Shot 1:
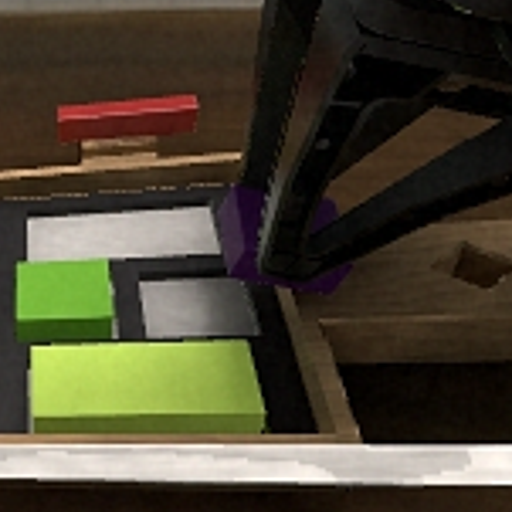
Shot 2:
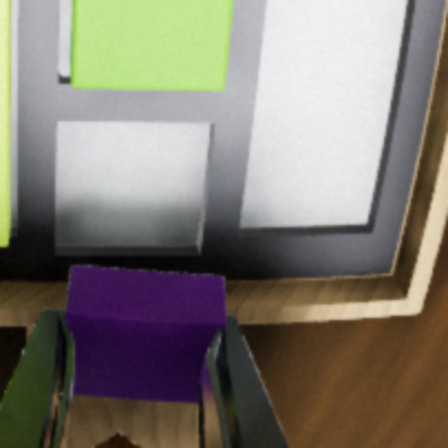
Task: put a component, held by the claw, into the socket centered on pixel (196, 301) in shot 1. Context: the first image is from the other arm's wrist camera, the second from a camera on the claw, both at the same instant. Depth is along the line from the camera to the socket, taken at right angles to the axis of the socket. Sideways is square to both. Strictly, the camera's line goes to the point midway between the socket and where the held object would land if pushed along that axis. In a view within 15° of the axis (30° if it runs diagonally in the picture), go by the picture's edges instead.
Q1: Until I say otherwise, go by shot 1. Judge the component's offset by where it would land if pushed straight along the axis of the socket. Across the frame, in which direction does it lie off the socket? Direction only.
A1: right

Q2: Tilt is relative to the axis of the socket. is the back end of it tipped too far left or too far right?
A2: right

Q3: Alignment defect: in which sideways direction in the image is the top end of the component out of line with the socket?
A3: Right
